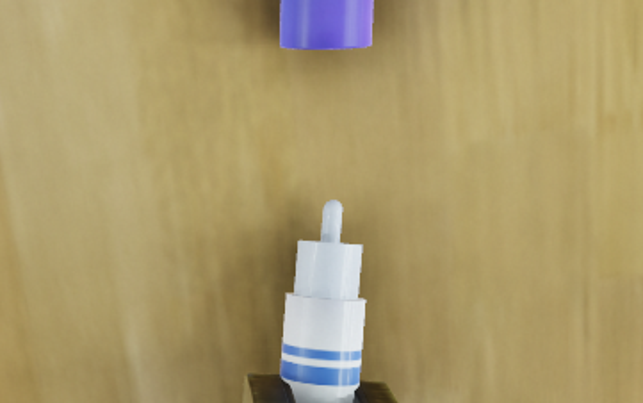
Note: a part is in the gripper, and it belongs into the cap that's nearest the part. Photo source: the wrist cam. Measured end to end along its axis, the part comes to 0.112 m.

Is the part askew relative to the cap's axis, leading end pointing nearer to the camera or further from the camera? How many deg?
15.1° further
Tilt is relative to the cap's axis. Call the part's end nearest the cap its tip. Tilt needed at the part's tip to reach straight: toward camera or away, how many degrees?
Toward, 15.1°
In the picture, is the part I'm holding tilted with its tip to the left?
No
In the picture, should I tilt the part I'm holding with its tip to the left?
Yes
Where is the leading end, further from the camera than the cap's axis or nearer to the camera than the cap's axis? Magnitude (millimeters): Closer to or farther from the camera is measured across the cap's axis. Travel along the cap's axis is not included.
Hard to tell from this view: somewhere between 3.0 mm nearer and 15.0 mm further. I'd look again from closer, or from another side.
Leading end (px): (333, 199)
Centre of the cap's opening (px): (325, 46)
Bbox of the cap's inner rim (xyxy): [286, 43, 364, 49]
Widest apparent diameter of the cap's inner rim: 77 px
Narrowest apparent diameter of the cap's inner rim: 5 px
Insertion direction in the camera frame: [-0.03, -0.95, -0.30]
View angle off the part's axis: 87.9°
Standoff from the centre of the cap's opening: 26.9 mm
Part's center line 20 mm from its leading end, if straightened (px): (330, 305)
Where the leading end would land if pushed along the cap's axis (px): (338, 44)
